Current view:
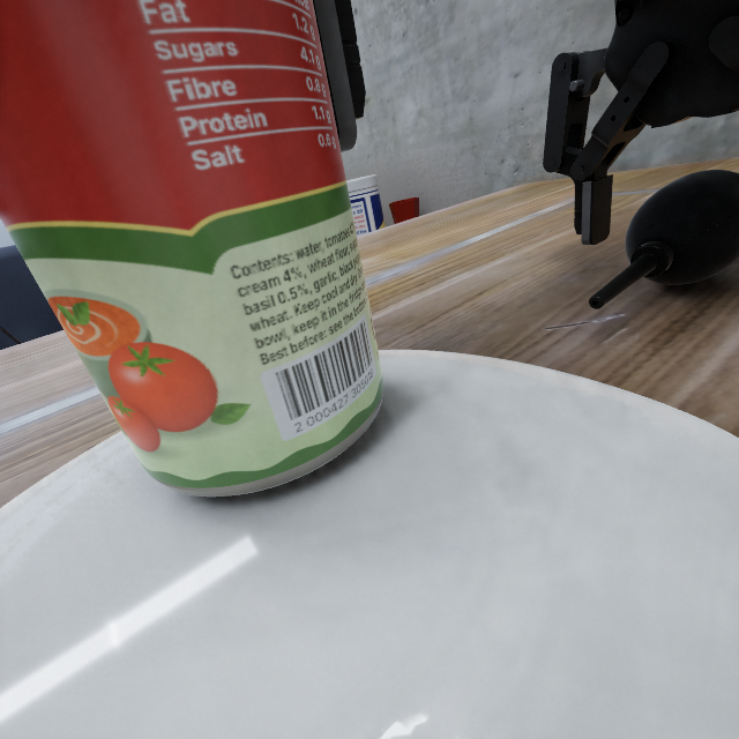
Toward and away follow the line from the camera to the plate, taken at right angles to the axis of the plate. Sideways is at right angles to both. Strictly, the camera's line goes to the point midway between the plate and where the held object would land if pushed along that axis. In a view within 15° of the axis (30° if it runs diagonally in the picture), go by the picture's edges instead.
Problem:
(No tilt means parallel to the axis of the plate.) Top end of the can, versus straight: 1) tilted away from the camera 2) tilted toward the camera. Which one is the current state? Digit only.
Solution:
2
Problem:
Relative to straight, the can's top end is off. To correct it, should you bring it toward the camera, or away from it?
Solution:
away
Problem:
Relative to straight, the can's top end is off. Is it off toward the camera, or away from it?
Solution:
toward
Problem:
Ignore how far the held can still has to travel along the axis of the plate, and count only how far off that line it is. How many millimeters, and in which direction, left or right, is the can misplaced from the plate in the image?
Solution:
11 mm, right
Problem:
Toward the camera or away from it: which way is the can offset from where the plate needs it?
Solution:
Away
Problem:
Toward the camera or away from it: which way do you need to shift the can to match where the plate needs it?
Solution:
Toward
